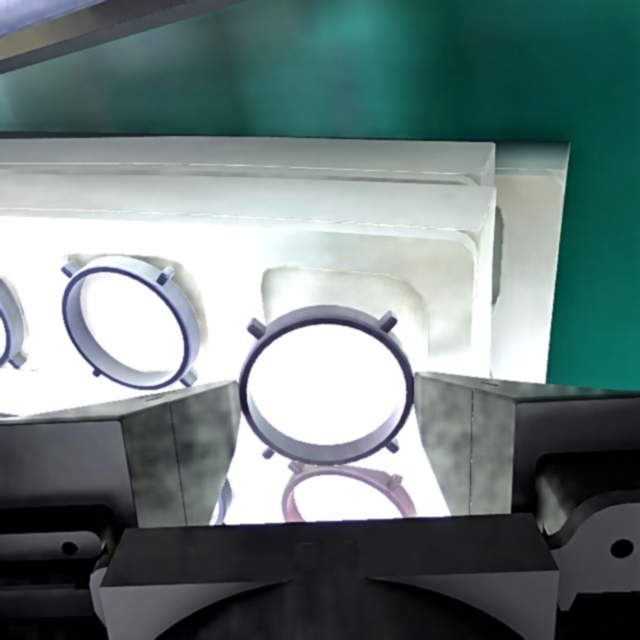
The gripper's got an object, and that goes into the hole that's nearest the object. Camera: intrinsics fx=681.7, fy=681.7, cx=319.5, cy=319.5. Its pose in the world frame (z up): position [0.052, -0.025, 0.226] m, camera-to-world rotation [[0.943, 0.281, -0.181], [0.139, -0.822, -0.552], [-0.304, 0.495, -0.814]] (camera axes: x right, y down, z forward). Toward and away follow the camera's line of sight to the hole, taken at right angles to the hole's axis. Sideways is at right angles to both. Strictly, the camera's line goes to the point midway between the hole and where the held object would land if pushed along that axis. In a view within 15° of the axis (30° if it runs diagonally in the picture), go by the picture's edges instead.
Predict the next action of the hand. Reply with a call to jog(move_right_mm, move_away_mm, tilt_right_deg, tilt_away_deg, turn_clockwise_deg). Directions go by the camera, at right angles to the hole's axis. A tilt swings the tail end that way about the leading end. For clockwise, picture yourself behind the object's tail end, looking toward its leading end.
jog(-0.4, -0.7, -14, 12, 0)

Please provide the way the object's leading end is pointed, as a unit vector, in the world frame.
[-0.28, -0.15, -0.95]

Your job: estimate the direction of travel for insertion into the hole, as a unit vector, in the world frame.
[0.00, 0.00, -1.00]

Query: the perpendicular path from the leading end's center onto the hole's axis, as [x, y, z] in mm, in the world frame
[-0.3, 0.8, 0.0]

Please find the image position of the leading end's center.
[326, 381]

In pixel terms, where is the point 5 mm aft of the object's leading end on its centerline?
[326, 391]

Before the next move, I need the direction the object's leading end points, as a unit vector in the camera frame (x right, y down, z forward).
[0.01, -0.43, 0.90]

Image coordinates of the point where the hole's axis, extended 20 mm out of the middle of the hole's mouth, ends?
[318, 392]

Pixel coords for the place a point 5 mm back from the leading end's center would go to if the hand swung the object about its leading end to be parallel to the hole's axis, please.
[320, 392]

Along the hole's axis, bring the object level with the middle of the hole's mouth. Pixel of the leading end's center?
[340, 354]

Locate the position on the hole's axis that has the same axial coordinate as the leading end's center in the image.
[325, 378]
